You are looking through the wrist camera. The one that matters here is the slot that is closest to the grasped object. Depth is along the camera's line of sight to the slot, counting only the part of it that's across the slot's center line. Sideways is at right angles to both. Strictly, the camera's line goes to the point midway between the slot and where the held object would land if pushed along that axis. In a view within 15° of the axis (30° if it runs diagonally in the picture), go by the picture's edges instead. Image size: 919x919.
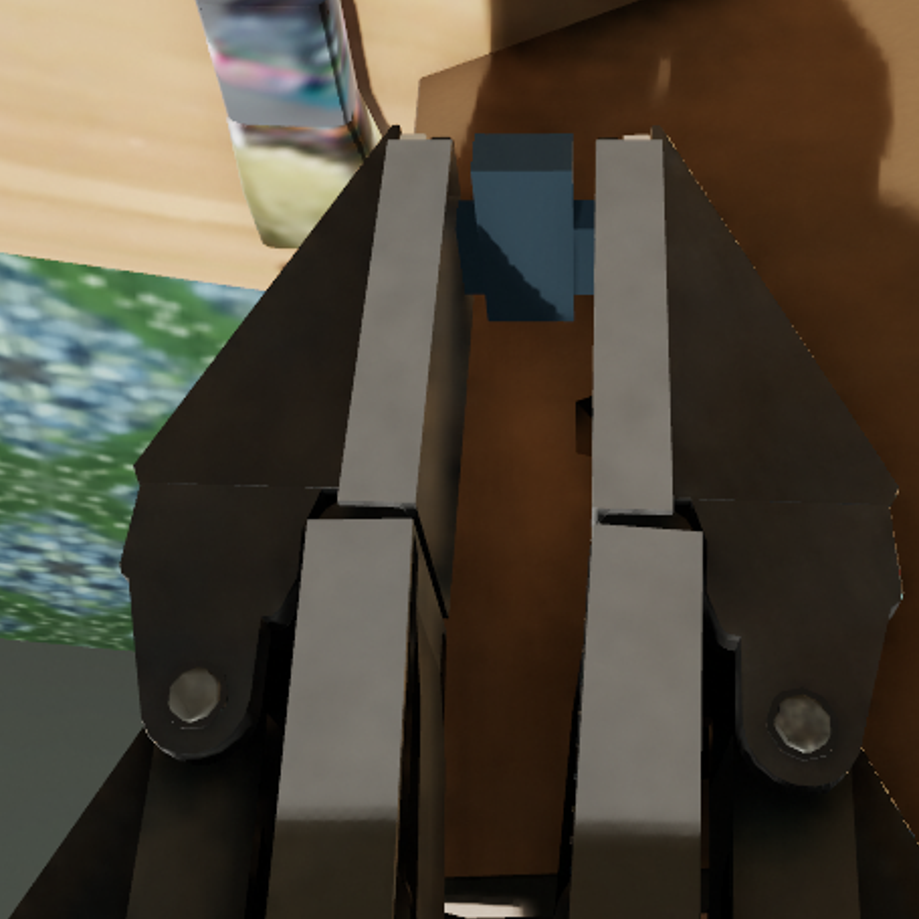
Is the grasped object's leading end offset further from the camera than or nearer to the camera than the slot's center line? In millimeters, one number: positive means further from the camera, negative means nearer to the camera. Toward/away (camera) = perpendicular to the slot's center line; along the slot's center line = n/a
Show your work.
Leading end at [531, 301], slot at [646, 416]
Gap along the axis ≈ 28.3 mm
Pushed straight in, it lands at [633, 416]
Its miss has a component of 8.9 px further from the camera
Scale that way ≈ 6.84 px/mm
Offset = 8.9 / 6.84 = 1.3 mm
Answer: +1.3
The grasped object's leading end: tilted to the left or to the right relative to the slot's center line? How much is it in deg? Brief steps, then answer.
Leading end at [531, 301]
20 mm back along its center line: [524, 176]
If it were straight, that would be at [437, 195]
The difference has a component of 77.0 px to the right
At about 10.74 px/mm, that's 77.0 / 10.74 = 7.2 mm
Its tail end leans asin(7.2 / 20) = 21° that way, so its leading end points to the left
Answer: 21 degrees left
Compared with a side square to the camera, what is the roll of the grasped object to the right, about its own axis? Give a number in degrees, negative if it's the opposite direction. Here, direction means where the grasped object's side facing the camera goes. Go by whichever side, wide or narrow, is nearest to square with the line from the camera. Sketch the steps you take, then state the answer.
Across its leading end, its midline runs from [489, 301] to [574, 301]
Square to the camera, that would run from [489, 303] to [574, 299]
So it's rolled about 4° to the left
Answer: -4
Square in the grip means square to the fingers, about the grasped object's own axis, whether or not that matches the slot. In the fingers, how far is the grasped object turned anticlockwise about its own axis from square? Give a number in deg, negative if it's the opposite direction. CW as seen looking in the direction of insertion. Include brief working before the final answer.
Across its leading end, its midline runs from [489, 301] to [574, 301]
Square in the fingers, that would run from [489, 300] to [574, 302]
So it's rolled about 1° anticlockwise
Answer: +1
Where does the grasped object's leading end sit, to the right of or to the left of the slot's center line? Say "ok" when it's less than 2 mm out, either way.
ok
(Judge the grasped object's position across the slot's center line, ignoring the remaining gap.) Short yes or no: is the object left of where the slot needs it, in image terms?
Yes
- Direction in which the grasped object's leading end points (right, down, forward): [0.07, 0.59, 0.80]
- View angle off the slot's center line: 34 degrees
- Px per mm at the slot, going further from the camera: 6.9
